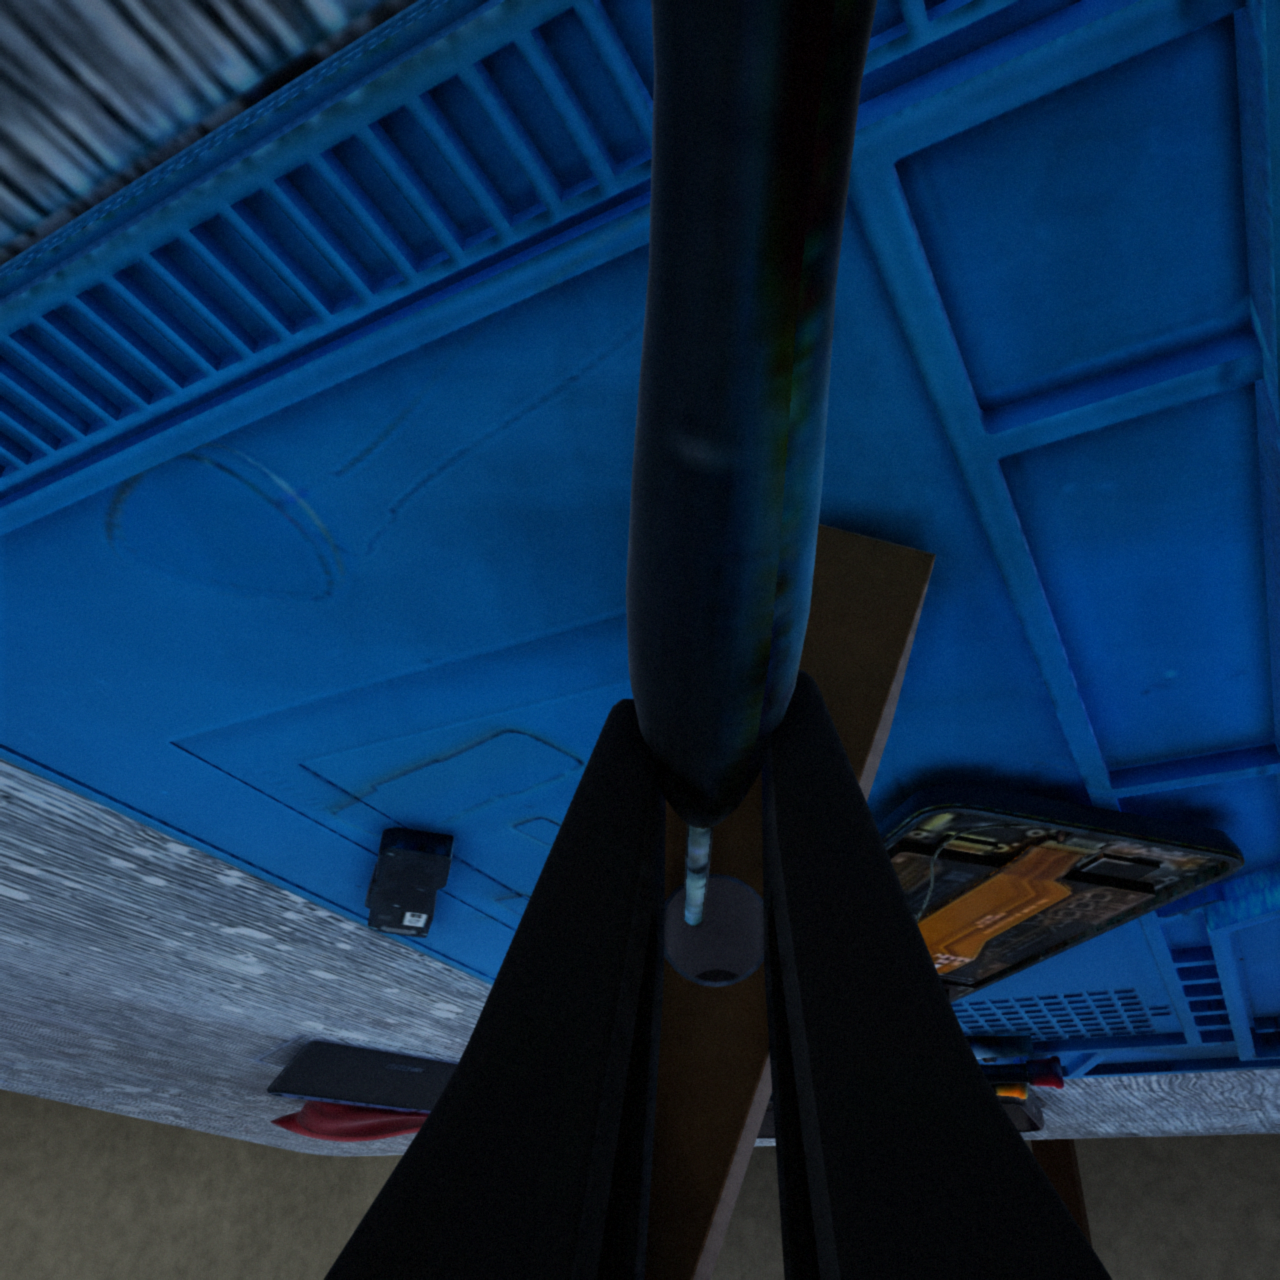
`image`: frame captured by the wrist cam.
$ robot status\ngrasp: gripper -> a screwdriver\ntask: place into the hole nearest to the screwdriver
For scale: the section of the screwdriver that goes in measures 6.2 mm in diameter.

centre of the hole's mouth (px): (714, 928)
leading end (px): (693, 922)
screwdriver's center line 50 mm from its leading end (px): (709, 713)
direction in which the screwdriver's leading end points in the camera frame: [0.02, 0.54, 0.84]
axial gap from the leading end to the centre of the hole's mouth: 1 mm
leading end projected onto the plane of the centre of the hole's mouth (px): (693, 925)
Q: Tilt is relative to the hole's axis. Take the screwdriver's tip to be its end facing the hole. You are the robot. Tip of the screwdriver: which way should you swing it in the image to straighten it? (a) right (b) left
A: a
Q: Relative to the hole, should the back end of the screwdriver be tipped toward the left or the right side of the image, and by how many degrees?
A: Toward the left side, 3 degrees
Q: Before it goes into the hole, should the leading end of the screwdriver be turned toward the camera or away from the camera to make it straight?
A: toward
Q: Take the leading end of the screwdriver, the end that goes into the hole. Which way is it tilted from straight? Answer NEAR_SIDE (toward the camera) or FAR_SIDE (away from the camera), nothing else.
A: FAR_SIDE
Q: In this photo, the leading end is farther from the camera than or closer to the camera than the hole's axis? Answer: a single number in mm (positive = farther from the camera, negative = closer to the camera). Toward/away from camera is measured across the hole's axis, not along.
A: 1
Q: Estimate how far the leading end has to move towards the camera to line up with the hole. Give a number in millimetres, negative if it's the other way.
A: 1
